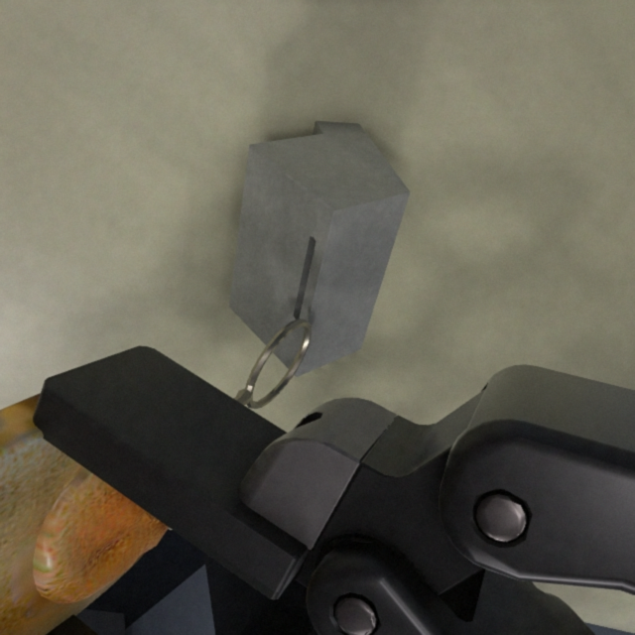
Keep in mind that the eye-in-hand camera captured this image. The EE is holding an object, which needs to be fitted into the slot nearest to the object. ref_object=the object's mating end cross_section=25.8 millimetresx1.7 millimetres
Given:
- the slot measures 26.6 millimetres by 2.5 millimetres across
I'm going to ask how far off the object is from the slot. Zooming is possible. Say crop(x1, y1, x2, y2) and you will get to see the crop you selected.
crop(60, 120, 440, 500)
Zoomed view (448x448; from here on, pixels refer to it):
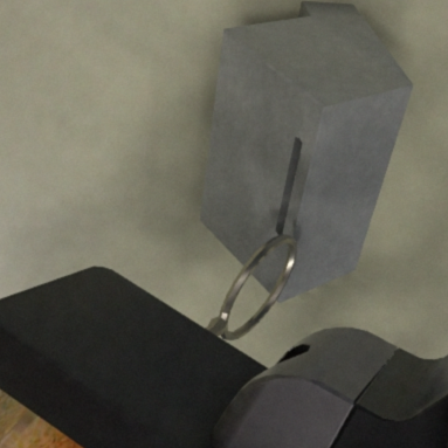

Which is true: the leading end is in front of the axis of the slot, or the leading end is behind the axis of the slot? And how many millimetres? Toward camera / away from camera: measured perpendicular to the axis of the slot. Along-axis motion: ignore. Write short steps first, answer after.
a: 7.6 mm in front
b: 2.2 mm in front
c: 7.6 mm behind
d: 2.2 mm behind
Leading end at (287,273), slot at (288,189)
Gap along the axis ≈ 2.7 mm
Pushed straight in, it lands at (297,269)
Its miss has a component of 19.3 px away from the viewer
Scale that way ≈ 2.55 px/mm
Offset = 19.3 / 2.55 = 7.6 mm
=> c

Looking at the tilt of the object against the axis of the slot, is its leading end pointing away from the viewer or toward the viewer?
Away

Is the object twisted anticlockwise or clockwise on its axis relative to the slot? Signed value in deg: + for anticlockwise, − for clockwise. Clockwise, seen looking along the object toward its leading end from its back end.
1

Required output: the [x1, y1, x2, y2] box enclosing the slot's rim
[275, 134, 302, 238]

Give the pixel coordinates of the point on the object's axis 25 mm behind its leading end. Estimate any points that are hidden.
(228,303)

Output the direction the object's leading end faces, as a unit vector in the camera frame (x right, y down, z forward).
[0.45, -0.19, 0.87]

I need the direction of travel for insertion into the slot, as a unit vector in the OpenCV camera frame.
[0.76, -0.28, 0.58]

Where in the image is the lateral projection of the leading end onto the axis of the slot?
(278,192)

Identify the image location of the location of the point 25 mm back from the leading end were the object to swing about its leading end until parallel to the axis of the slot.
(193,311)

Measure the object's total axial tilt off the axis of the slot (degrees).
25°
